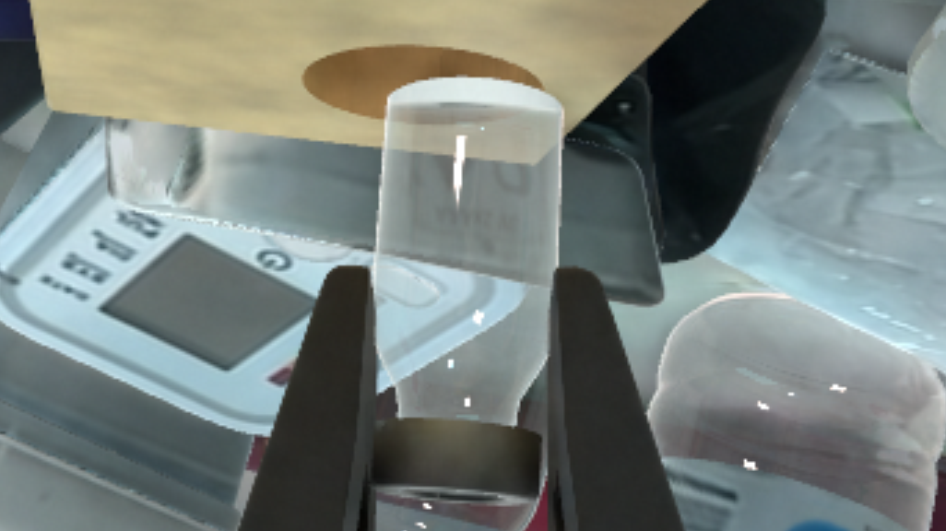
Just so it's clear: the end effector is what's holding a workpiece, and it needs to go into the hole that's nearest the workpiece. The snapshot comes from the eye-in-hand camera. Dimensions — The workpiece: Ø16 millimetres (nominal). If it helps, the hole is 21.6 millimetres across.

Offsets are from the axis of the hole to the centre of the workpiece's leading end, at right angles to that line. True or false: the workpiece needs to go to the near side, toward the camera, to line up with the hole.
True

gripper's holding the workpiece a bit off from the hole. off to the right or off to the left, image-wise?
to the right

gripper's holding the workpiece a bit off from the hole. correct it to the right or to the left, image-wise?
to the left

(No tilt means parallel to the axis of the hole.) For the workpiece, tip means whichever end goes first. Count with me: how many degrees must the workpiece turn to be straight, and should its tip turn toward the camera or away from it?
2 degrees, toward the camera.

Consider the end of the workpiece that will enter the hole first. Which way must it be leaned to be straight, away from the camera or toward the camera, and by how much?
Toward the camera, 2°
